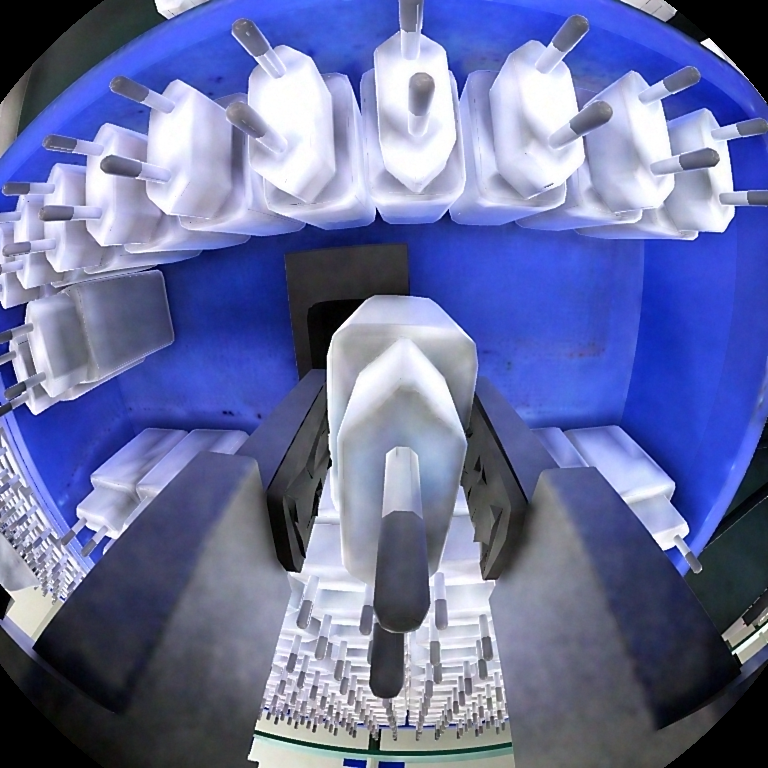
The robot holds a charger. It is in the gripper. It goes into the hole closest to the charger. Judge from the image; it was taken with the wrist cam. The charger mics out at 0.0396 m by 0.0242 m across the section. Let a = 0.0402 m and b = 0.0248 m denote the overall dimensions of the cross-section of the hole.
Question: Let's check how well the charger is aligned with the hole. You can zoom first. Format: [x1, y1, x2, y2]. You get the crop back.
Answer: [220, 170, 690, 640]
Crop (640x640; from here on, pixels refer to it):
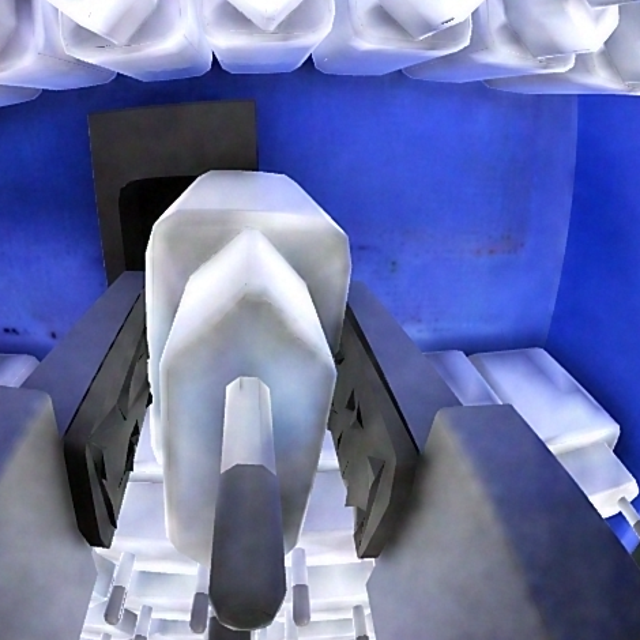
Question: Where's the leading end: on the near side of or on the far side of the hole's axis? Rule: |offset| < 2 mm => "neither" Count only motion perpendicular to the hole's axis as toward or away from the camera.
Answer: Near side
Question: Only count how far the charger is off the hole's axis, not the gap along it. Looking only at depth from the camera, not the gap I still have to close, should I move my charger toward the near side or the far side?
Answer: Toward the far side.
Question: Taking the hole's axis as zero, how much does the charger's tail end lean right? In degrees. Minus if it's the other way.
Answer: 1
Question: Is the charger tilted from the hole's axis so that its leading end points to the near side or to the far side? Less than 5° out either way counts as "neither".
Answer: neither
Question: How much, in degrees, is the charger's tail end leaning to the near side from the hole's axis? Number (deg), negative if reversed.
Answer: 1
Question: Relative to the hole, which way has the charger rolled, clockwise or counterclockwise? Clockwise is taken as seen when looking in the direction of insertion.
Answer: Clockwise
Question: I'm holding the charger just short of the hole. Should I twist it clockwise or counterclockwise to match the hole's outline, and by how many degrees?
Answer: Counterclockwise, 6 degrees.
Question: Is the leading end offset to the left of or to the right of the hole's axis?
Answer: Right
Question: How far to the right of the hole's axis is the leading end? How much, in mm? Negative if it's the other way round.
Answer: 15.7
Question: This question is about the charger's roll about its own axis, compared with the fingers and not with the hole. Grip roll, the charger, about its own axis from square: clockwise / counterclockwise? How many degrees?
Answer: Clockwise, 1°
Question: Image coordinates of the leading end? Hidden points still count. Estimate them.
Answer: (243, 253)
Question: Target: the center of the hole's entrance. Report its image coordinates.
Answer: (173, 258)
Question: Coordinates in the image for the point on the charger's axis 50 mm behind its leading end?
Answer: (241, 354)
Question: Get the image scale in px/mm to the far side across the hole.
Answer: 3.9
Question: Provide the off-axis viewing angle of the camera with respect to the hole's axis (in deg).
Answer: 20°
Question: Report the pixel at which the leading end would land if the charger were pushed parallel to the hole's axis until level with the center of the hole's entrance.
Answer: (243, 252)
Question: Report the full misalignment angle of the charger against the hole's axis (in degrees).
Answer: 1°
